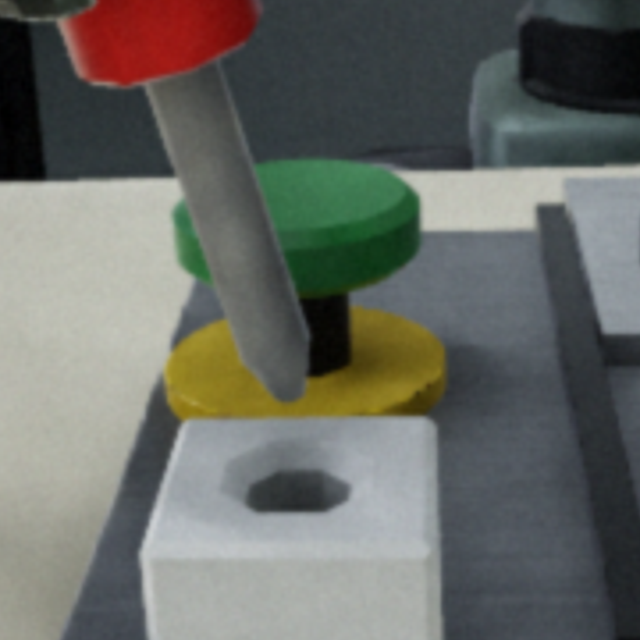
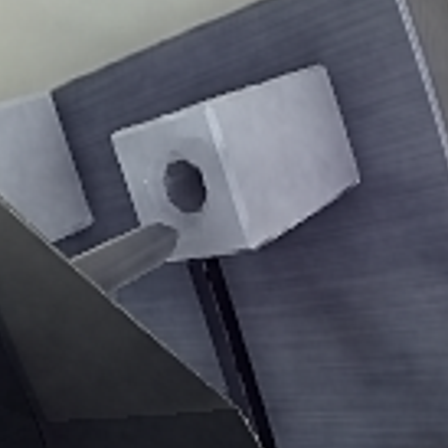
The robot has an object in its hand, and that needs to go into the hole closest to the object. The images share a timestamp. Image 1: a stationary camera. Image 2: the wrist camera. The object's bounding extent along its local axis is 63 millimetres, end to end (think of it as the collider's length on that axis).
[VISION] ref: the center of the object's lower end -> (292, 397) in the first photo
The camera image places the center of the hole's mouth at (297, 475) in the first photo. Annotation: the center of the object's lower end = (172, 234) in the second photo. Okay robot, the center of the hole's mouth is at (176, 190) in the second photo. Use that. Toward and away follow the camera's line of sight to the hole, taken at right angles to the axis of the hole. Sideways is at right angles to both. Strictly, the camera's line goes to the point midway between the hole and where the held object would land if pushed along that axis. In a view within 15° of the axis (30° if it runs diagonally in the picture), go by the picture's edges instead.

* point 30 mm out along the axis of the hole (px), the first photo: (277, 143)
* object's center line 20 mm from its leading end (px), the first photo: (223, 196)
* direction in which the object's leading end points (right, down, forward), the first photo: [0.30, 0.89, 0.35]
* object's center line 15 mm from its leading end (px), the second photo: (120, 260)
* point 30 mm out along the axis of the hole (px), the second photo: (33, 255)
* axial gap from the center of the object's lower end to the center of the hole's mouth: 4.6 mm
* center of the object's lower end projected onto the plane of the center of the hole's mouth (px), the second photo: (190, 224)
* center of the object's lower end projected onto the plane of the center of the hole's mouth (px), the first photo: (295, 443)
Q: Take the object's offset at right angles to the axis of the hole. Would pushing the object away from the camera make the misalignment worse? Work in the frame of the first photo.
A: Yes
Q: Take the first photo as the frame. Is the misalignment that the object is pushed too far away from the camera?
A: Yes
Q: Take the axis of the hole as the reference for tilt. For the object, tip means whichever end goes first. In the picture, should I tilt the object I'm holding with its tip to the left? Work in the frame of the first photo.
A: Yes
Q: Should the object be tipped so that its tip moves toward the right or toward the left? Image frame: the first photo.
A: Its tip should move toward the left.
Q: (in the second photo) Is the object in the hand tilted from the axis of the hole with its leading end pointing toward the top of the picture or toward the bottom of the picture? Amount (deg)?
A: 0 degrees
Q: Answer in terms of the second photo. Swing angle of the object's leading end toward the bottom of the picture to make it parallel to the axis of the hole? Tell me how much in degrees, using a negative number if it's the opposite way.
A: 0
